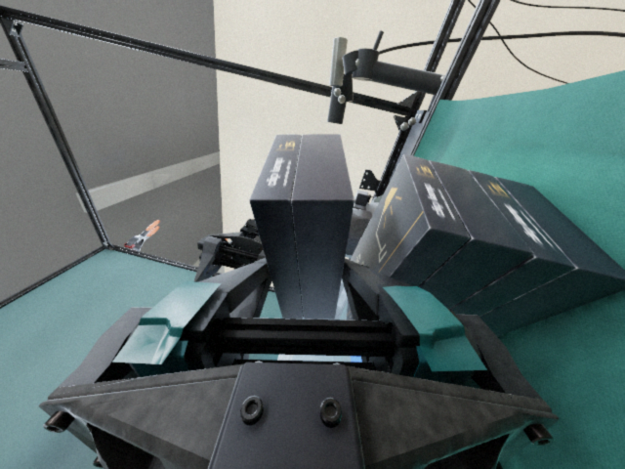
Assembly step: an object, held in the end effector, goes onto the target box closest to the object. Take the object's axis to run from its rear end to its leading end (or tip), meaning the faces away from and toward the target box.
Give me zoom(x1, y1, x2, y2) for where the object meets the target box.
zoom(170, 30, 510, 370)
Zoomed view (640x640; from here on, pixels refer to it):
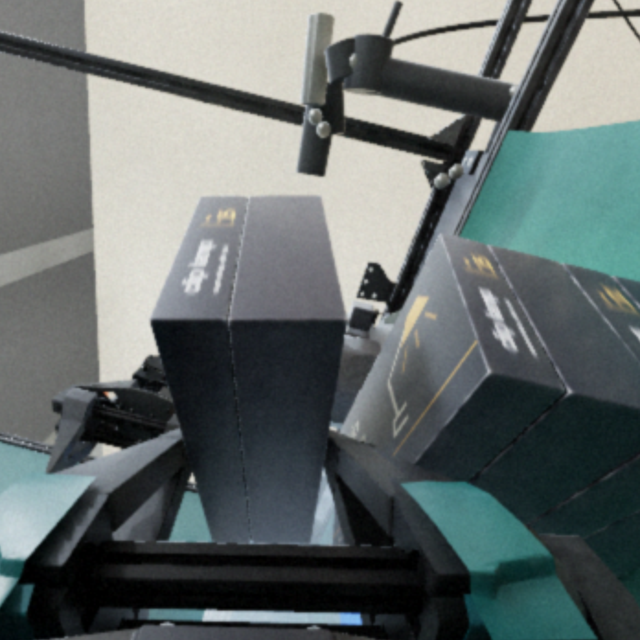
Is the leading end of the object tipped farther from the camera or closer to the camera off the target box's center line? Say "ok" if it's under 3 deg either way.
ok
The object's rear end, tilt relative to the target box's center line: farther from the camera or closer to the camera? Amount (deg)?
farther, 1 deg
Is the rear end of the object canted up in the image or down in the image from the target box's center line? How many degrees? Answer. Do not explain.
down, 14 deg
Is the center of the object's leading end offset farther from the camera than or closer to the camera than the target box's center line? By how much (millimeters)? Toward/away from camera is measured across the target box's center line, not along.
Unclear from this view: somewhere between 4 mm closer and 9 mm farther. I'd look again from closer, or from another side.
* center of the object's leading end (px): (315, 388)
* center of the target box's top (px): (379, 415)
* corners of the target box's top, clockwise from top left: (440, 231), (487, 371), (329, 564), (339, 432)
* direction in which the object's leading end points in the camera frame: [1.00, 0.01, -0.03]
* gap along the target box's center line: 32 mm
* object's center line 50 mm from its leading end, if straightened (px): (212, 362)
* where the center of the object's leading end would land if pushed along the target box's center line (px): (382, 405)
